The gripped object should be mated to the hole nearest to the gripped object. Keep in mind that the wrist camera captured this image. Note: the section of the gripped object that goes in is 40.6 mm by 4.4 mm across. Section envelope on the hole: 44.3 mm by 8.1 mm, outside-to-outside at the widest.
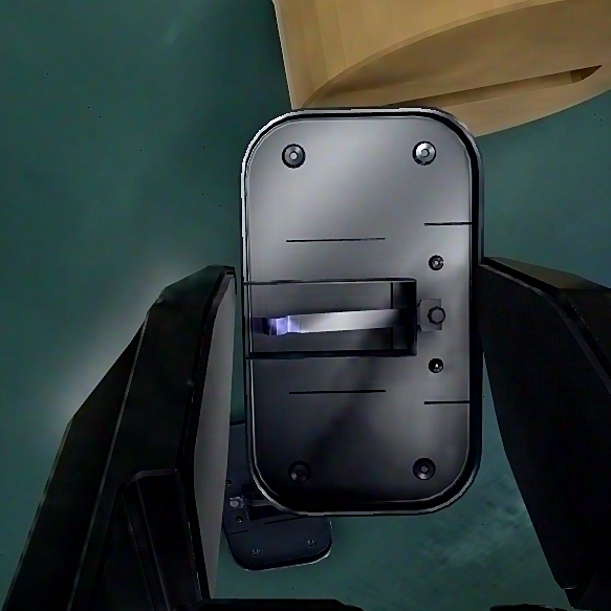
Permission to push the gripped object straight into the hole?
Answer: Not yet. Tilt the gripped object's rear end 10° right and 4° to the near side, pivoting on its leading end. Turn it 2° counterclockwise, as seen from its rear end. Shift the gripped object 0.0200 m right and 0.0211 m to the far side. Then push it straight in.
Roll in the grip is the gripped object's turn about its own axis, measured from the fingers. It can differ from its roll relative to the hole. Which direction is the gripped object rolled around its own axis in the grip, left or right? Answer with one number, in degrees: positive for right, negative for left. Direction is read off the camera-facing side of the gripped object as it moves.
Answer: 2
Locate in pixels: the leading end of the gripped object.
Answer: [359, 109]
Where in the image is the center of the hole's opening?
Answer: [475, 94]
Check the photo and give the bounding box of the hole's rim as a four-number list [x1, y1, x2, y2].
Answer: [360, 65, 602, 119]
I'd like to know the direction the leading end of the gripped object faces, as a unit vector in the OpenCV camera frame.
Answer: [-0.02, -1.00, -0.09]
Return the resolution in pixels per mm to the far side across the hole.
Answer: 1.6
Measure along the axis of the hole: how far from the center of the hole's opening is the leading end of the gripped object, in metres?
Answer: 0.0037 m
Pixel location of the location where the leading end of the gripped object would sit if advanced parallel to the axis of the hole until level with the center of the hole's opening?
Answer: [355, 87]
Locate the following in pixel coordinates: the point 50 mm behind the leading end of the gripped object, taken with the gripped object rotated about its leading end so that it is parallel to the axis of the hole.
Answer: [410, 406]
